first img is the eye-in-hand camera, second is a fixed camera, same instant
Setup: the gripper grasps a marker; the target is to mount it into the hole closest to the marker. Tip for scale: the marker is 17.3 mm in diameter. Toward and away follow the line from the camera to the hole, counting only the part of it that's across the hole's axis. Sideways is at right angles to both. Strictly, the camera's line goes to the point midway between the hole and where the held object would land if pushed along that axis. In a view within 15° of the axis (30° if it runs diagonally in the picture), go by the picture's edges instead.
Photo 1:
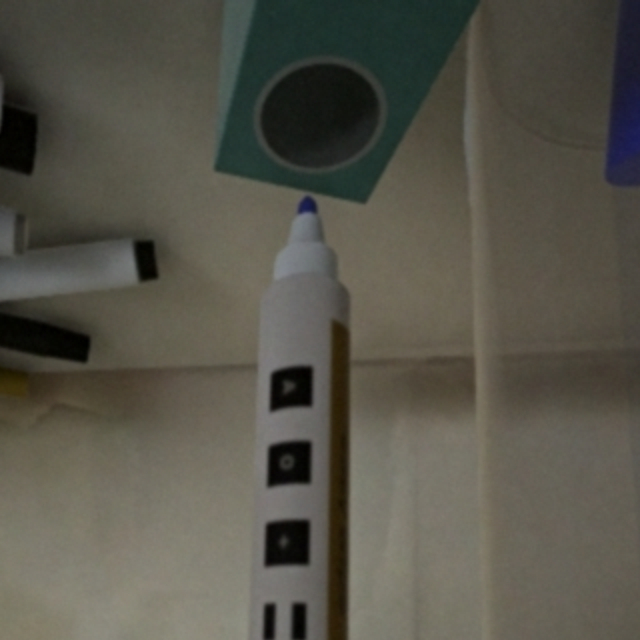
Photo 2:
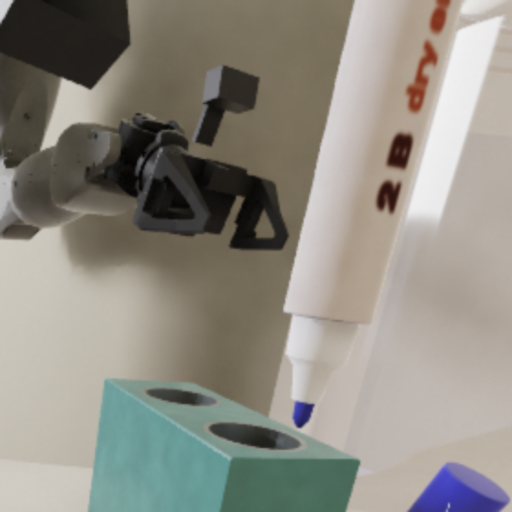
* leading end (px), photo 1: [307, 197]
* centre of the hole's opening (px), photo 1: [319, 120]
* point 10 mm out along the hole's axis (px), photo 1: [317, 166]
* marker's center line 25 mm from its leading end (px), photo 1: [305, 308]
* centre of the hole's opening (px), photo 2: [254, 435]
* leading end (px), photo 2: [298, 427]
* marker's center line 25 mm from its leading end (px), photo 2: [328, 309]
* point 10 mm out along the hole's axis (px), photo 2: [263, 394]
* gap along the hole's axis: 0.006 m
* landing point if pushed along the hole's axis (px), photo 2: [292, 451]
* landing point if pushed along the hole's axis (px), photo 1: [308, 173]

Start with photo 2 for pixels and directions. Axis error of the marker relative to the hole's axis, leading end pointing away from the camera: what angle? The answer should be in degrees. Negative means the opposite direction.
-0.4

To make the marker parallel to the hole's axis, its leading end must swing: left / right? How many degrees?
0.2 degrees right

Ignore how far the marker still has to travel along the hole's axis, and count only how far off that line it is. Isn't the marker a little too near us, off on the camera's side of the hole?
Yes
